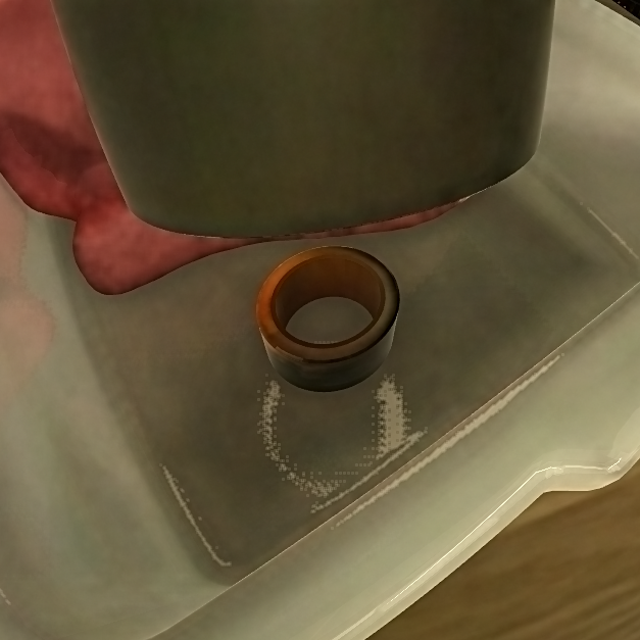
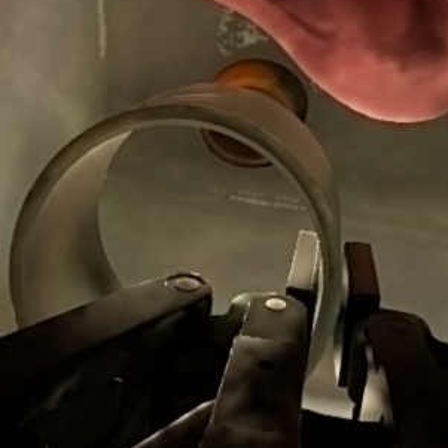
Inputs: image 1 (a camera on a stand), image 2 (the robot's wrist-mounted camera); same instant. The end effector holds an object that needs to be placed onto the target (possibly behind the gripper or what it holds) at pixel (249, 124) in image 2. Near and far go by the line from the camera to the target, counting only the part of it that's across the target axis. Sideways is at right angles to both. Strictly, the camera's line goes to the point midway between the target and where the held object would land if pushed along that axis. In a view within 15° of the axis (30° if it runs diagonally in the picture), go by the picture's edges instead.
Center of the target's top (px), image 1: (328, 299)
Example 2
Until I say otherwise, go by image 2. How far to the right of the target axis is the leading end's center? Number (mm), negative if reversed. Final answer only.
0
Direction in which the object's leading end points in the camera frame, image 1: [0.04, 0.58, 0.82]
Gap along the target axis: 67 mm
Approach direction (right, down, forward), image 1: [-0.12, 0.39, 0.91]
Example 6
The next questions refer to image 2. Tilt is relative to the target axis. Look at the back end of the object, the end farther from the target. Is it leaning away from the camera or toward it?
Toward it
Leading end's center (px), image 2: (211, 215)
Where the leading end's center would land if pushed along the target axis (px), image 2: (248, 124)
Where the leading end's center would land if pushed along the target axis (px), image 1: (328, 300)
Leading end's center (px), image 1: (324, 121)
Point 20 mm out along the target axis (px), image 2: (240, 146)
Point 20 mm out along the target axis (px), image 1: (327, 259)
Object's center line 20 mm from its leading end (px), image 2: (197, 238)
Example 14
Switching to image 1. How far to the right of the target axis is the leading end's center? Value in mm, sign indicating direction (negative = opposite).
0
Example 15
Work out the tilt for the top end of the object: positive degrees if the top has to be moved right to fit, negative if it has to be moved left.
+7°
